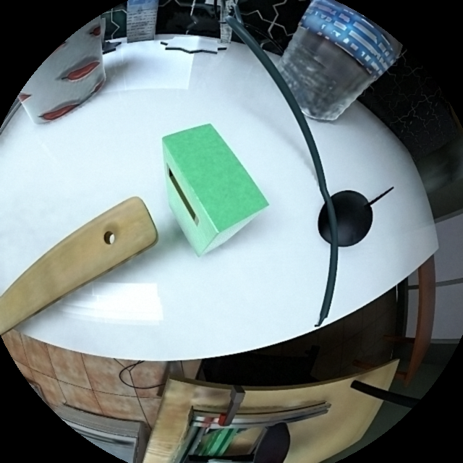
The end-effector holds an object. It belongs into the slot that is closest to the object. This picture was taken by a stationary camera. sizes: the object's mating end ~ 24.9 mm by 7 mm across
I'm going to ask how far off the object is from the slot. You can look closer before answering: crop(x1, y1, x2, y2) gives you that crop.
crop(40, 60, 290, 310)
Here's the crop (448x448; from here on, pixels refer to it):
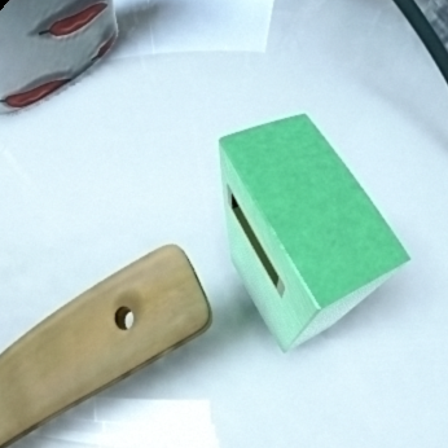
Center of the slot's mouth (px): x=252, y=239
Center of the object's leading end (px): x=198, y=279
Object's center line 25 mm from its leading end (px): x=119, y=323
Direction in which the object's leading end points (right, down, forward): [0.82, -0.46, 0.33]
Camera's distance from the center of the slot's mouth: 8.1 cm
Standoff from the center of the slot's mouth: 16.8 mm
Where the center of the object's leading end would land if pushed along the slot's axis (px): x=254, y=251
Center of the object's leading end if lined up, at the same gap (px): x=193, y=268
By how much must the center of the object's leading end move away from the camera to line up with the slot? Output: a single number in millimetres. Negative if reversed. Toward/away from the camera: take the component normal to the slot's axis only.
-4.9
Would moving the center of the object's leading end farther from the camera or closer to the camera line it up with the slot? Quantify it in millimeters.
4.9 mm closer
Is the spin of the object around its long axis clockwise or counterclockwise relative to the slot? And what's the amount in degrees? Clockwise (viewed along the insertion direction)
4° clockwise
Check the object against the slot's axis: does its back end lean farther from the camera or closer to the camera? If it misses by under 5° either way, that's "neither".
neither
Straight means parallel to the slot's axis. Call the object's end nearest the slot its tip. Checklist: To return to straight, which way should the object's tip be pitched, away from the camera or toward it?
The tip should be pitched 2° away from the camera.
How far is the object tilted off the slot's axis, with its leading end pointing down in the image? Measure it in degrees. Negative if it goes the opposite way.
0
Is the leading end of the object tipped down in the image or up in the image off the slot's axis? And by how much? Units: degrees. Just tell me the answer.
0°
